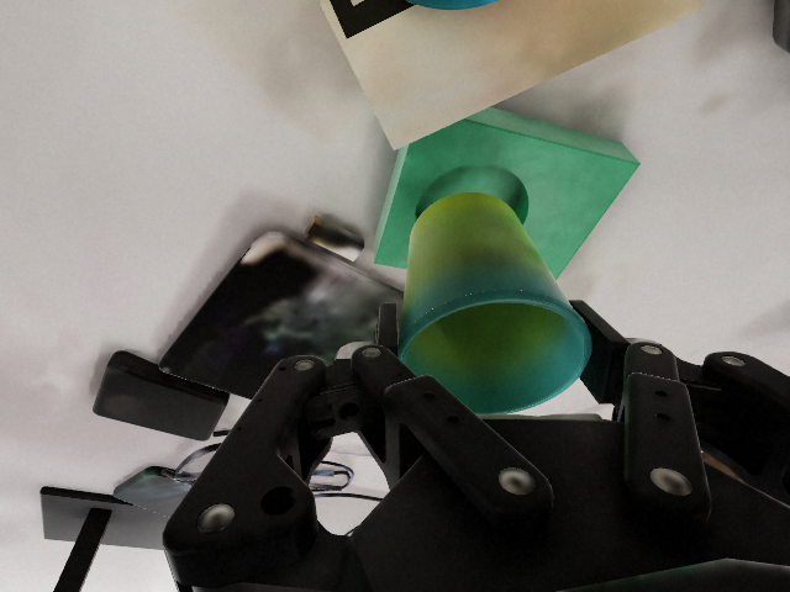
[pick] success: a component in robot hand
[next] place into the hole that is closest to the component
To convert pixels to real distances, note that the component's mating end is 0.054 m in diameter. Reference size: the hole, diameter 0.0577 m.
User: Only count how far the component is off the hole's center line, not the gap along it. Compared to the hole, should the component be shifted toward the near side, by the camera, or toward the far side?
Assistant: Toward the far side, 3.8 mm.
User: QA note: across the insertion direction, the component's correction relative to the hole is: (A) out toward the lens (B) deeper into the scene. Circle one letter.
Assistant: B
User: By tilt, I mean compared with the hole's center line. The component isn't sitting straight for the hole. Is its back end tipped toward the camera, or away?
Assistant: Toward
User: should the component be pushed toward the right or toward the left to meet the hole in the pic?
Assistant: toward the right
